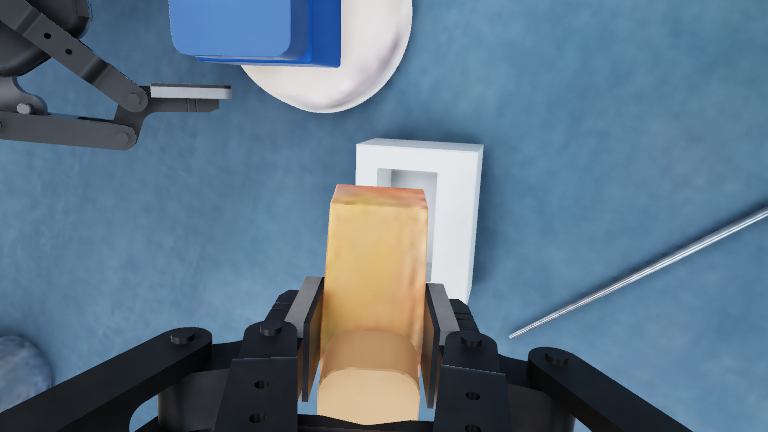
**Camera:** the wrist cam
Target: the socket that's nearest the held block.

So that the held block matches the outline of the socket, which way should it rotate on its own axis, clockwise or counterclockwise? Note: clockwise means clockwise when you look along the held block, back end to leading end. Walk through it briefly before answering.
Across its leading end, its midline runs from (334, 264) to (416, 268)
Matched to the socket, that would run from (334, 265) to (417, 267)
So it's rolled about 2° clockwise
So: counterclockwise
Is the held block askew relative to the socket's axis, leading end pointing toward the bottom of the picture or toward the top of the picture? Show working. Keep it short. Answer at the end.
Leading end at (375, 266)
50 mm back along its center line: (371, 348)
If it were straight, that would be at (324, 327)
The difference has a component of 17.9 px toward the bottom of the picture
At about 3.32 px/mm, that's 17.9 / 3.32 = 5.4 mm
Its back end leans asin(5.4 / 50) = 6° that way, so its leading end points toward the top of the picture
So: up
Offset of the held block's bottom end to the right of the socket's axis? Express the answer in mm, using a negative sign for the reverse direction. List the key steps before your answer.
Leading end at (375, 266), socket at (404, 225)
Gap along the axis ≈ 105.5 mm
Pushed straight in, it lands at (427, 204)
Its miss has a component of 22.3 px right
Scale that way ≈ 1.68 px/mm
Offset = 22.3 / 1.68 = 13.3 mm
So: 13.3
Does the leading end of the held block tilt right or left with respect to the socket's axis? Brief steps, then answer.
Leading end at (375, 266)
50 mm back along its center line: (371, 348)
If it were straight, that would be at (324, 327)
The difference has a component of 44.7 px right
At about 3.49 px/mm, that's 44.7 / 3.49 = 12.8 mm
Its back end leans asin(12.8 / 50) = 15° that way, so its leading end points left
So: left
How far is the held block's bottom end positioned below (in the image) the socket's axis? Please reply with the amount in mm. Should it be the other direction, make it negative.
-13.6
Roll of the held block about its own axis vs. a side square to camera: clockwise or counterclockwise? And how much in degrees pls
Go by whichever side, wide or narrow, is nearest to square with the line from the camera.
0 degrees
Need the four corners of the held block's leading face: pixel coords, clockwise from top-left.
(336, 183), (424, 189), (410, 339), (332, 334)
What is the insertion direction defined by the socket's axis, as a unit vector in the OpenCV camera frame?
[0.26, -0.24, 0.93]
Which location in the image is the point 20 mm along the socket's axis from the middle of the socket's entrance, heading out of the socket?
(396, 235)
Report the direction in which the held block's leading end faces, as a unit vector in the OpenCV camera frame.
[0.01, -0.35, 0.94]
